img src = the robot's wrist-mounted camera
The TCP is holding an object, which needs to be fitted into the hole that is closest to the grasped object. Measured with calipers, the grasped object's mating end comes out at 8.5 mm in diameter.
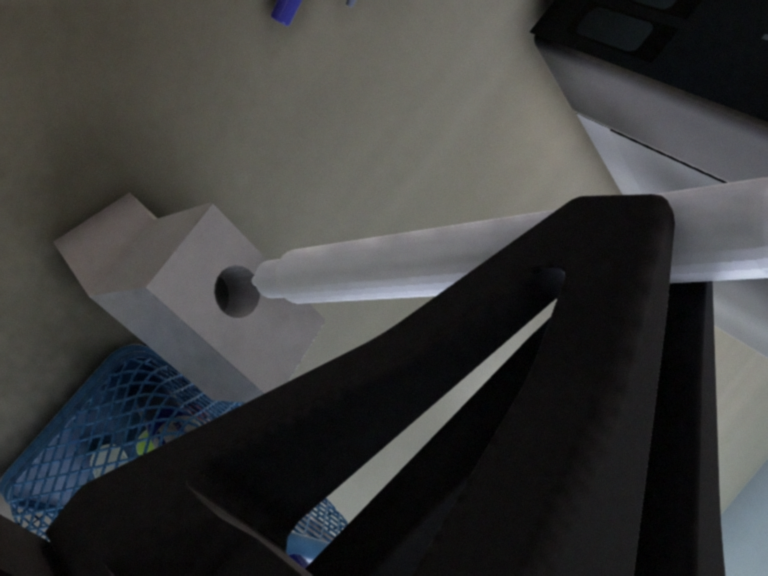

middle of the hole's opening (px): x=237, y=291
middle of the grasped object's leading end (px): x=254, y=281
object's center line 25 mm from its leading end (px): x=317, y=274
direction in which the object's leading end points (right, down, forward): [-0.67, 0.05, 0.75]
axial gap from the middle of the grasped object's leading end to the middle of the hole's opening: 13.2 mm
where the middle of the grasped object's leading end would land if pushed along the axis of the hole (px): x=224, y=285
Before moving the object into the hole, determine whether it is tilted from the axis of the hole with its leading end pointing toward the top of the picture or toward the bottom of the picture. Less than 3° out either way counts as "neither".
neither
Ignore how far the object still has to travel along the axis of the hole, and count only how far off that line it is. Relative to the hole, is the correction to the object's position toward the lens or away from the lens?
Away from the lens
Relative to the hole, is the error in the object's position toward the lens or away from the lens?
Toward the lens
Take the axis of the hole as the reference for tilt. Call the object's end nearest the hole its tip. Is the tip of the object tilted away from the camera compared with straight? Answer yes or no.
yes
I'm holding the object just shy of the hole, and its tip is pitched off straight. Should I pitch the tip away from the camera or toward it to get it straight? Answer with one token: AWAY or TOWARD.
TOWARD
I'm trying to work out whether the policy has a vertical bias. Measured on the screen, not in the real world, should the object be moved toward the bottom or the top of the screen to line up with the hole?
Bottom
